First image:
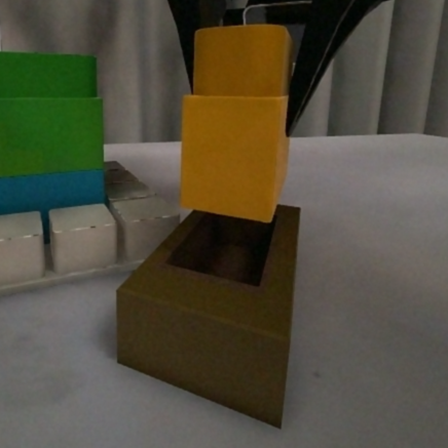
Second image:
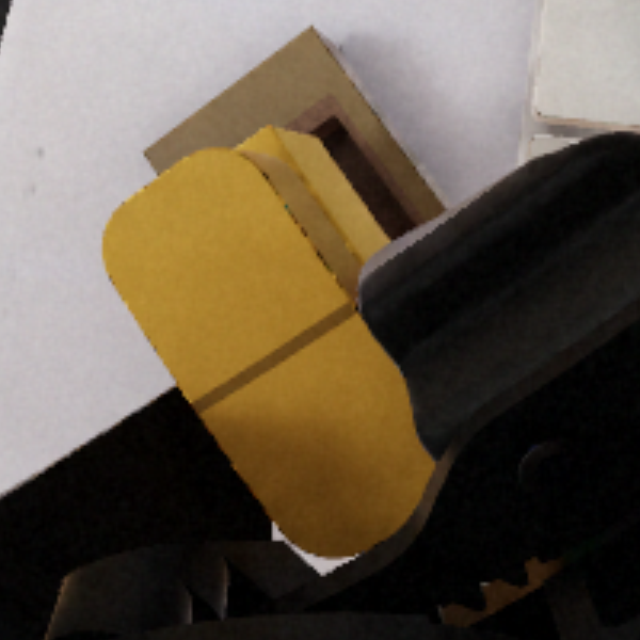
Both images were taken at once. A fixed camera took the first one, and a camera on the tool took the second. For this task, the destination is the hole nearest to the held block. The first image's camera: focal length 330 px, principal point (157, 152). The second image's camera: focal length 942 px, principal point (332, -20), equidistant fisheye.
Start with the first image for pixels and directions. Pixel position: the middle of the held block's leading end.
(241, 188)

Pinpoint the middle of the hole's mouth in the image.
(230, 235)

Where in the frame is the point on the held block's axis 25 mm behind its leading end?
(245, 126)

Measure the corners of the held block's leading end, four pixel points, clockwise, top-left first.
(179, 207), (223, 167), (286, 175), (270, 223)

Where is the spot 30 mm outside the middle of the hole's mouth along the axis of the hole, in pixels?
(234, 163)

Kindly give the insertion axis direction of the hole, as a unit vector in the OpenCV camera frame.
[-0.01, 0.98, 0.20]

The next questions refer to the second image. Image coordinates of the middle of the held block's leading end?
(344, 306)

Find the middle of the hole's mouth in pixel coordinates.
(361, 275)

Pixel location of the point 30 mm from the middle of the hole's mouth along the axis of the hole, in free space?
(336, 291)

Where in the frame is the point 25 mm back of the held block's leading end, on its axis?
(318, 325)

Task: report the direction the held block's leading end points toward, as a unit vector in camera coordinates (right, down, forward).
[0.18, 0.21, 0.96]

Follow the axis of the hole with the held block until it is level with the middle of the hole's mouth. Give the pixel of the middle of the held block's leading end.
(359, 294)

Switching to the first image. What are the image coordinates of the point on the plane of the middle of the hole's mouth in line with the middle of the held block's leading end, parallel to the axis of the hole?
(238, 233)

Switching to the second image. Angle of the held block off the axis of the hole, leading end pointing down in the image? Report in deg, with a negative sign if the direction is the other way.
0

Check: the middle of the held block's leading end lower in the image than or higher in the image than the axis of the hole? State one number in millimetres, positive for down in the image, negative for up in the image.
4

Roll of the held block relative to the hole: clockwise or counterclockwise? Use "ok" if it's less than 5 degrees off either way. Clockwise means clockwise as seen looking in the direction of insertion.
ok

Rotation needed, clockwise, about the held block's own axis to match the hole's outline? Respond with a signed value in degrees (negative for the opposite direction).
-1
